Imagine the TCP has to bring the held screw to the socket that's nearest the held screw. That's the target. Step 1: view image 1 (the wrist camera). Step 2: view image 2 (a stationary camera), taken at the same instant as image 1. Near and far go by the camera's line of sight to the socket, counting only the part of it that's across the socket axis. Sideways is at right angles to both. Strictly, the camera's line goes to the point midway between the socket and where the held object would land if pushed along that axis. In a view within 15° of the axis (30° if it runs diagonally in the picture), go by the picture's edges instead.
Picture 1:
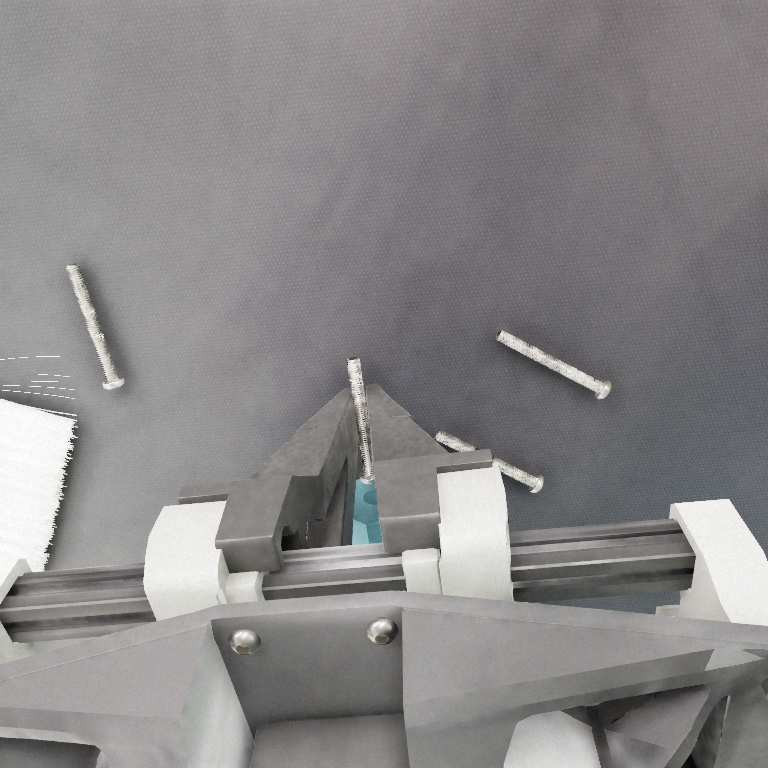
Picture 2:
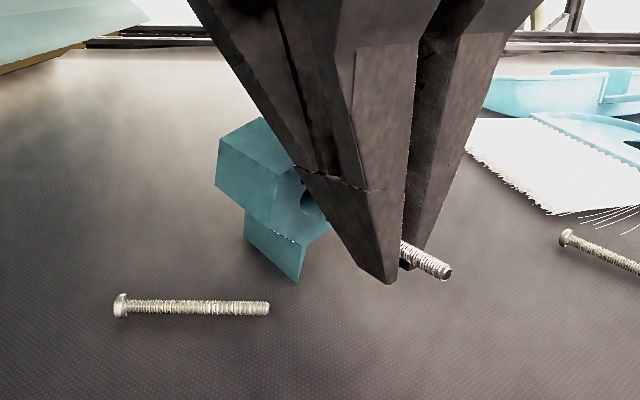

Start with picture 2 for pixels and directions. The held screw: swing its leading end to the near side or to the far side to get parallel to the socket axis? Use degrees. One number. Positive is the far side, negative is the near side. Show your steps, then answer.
If it were straight, the held screw would be seen about 47° from end-on
It's seen about 45° from end-on
Its back end leans 47 - 45 = 2° to the near side, so its leading end points to the far side
Answer: -2
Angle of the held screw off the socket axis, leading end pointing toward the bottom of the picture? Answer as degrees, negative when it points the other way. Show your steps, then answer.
Leading end at (328, 208)
30 mm back along its center line: (405, 250)
If it were straight, that would be at (405, 256)
The difference has a component of 4.5 px toward the top of the picture
At about 4.13 px/mm, that's 4.5 / 4.13 = 1.1 mm
Its back end leans asin(1.1 / 30) = 2° that way, so its leading end points toward the bottom of the picture
Answer: 2
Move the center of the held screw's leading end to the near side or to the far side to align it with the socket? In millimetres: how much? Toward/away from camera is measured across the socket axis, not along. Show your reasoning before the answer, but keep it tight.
Picture 2: leading end at (328, 208), socket at (313, 199)
Picture 1: leading end at (371, 480), socket at (378, 496)
Let g be the gap along the axis, d the offset away from picture 2's camera, and s the offset downward in picture 2
s ≈ -0.1 mm
In picture 2 it looks 5.1 mm out along the axis: 0.7 g + 0.71 d = 5.1
In picture 1 it looks -1.5 mm across the axis (right is positive): -0.69 d + 0.72 s = -1.5
Solving: g = 5.2 mm, d = 2.1 mm
Answer: Near side, 2.1 mm
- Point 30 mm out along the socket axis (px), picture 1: (365, 410)
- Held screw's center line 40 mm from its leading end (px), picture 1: (354, 366)
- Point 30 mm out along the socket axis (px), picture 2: (386, 244)
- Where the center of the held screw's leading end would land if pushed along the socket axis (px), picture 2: (318, 201)
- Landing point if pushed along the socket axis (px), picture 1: (373, 494)
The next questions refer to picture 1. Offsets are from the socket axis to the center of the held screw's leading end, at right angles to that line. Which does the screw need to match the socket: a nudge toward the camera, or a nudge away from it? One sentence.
It needs a nudge toward the camera.
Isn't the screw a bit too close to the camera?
No
